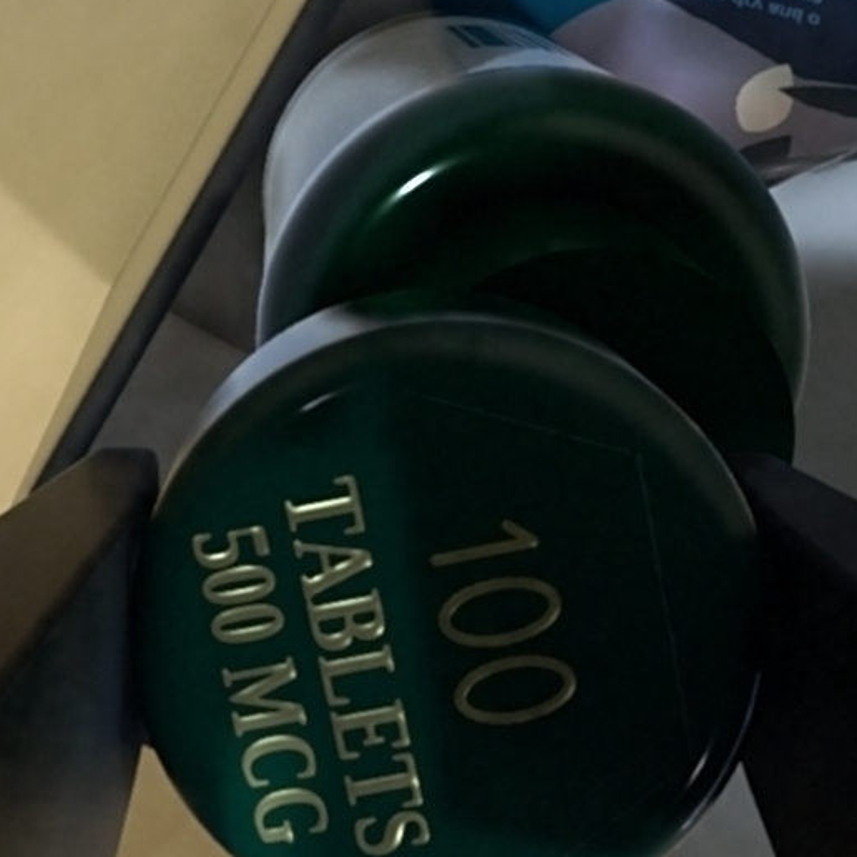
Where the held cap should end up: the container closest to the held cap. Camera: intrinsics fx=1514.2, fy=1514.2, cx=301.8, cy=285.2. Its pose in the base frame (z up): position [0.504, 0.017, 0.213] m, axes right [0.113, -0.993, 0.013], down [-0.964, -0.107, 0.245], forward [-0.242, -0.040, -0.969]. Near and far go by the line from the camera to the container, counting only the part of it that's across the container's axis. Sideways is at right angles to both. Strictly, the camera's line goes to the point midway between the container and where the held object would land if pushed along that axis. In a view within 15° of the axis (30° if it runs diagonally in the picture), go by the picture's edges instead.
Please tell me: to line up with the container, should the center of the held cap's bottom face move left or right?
right
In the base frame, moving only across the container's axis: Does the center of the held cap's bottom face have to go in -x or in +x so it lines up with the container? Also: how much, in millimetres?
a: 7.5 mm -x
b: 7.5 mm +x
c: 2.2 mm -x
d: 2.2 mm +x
b
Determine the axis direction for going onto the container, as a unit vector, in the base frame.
[0.00, 0.00, -1.00]
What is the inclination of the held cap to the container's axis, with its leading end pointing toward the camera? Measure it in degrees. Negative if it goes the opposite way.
-6
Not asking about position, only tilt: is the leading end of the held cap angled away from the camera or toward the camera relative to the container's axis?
away
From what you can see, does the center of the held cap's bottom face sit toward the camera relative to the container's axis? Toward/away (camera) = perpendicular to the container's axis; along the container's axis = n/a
no
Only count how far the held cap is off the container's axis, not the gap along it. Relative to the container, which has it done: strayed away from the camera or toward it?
away
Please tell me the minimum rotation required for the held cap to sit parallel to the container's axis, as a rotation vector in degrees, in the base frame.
[2, -6, 0]
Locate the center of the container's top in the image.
(589, 448)
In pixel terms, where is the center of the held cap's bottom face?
(430, 555)
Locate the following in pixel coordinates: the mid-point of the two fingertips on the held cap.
(412, 519)
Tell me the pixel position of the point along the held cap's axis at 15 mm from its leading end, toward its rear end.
(448, 631)
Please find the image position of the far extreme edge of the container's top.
(653, 626)
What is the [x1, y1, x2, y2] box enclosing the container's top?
[382, 248, 795, 637]
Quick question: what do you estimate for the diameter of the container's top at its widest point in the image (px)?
418 px
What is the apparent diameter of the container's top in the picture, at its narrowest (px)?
384 px
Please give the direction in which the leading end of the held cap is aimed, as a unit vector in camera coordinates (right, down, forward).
[0.01, -0.14, 0.99]
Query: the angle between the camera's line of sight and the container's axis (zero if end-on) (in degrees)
23°
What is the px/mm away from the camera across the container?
12.5
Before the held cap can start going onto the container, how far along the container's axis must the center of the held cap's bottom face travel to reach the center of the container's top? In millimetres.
5.3 mm
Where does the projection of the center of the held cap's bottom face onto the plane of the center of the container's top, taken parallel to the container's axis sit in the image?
(424, 526)
